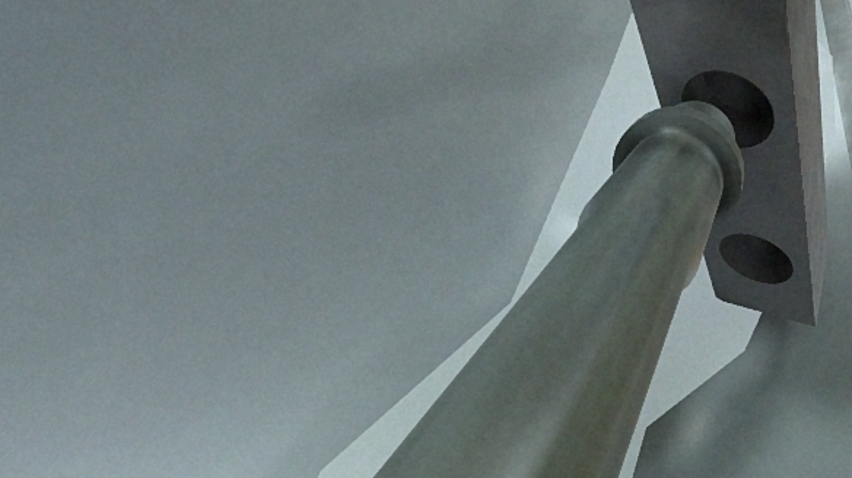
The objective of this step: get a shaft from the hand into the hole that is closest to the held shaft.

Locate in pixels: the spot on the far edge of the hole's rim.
(710, 140)
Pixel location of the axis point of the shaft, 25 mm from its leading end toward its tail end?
(672, 180)
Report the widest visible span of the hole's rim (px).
98 px
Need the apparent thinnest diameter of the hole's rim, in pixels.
70 px
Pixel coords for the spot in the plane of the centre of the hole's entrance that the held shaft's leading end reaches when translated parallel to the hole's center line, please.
(721, 93)
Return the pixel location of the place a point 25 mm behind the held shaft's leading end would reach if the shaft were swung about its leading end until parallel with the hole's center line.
(656, 209)
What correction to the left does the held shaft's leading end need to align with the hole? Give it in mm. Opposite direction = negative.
-4
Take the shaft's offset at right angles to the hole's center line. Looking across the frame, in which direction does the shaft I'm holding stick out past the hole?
To the left.
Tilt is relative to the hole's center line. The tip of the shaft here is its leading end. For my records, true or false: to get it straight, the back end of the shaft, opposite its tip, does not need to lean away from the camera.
False
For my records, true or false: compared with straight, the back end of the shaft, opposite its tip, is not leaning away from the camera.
True
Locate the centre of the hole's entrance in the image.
(726, 111)
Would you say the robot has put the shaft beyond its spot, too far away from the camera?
No
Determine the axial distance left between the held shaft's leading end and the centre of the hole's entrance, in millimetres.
20 mm
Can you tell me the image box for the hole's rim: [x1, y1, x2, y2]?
[681, 70, 774, 148]
